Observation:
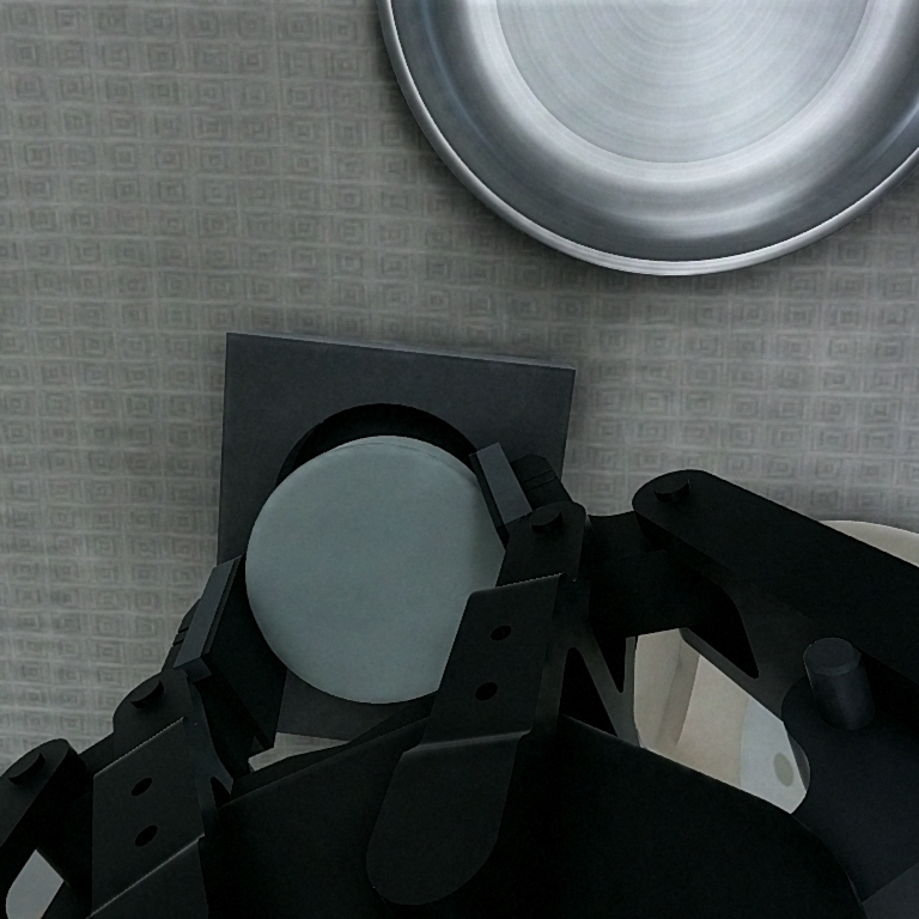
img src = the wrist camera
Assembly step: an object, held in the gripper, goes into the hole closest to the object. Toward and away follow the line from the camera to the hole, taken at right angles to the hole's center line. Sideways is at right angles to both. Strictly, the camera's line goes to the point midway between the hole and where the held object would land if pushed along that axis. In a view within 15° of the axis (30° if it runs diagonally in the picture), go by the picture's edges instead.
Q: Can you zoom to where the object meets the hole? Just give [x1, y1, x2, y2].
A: [210, 240, 670, 700]
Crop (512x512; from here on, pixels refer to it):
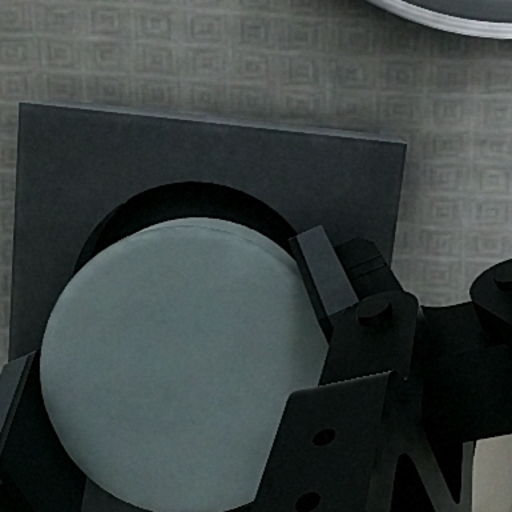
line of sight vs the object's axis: 14 degrees
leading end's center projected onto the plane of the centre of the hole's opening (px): [205, 333]
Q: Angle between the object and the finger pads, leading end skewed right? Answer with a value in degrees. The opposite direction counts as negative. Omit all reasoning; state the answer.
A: 0
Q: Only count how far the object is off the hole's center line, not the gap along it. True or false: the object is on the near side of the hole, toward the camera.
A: False
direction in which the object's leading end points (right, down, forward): [0.01, -0.10, 1.00]
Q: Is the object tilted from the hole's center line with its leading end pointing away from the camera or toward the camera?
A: away
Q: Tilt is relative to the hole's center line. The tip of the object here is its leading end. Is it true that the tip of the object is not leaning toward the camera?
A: Yes
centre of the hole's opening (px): [195, 309]
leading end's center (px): [199, 346]
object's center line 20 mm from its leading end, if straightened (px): [183, 381]
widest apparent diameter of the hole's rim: 256 px
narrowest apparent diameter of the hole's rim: 244 px
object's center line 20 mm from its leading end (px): [187, 371]
